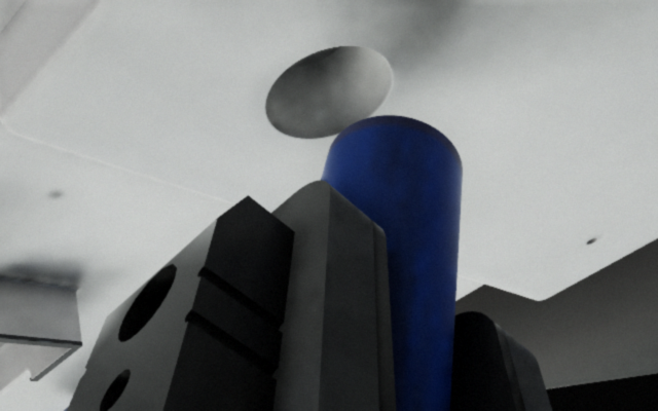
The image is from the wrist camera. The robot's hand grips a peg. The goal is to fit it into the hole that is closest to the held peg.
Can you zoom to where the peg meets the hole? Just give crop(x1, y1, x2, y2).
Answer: crop(150, 0, 520, 370)
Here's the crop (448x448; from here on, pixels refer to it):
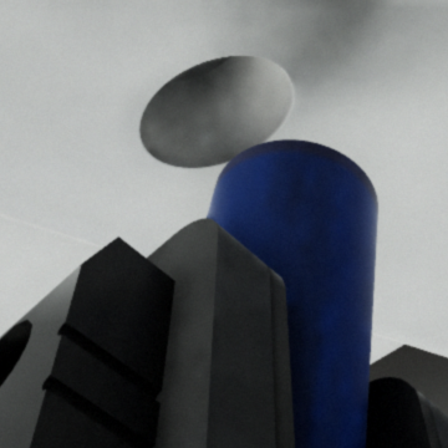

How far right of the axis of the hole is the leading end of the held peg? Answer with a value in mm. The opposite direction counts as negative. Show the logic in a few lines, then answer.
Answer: Leading end at [295, 203], hole at [218, 116]
Gap along the axis ≈ 13.0 mm
Pushed straight in, it lands at [254, 107]
Its miss has a component of 37.0 px right
Scale that way ≈ 9.43 px/mm
Offset = 37.0 / 9.43 = 3.9 mm
Answer: +3.9

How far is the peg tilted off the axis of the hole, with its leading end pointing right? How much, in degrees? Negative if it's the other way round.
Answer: +21

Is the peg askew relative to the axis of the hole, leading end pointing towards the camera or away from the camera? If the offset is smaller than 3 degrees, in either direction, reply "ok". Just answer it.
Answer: Away
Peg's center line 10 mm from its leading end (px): [283, 274]
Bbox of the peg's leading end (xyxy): [214, 136, 378, 261]
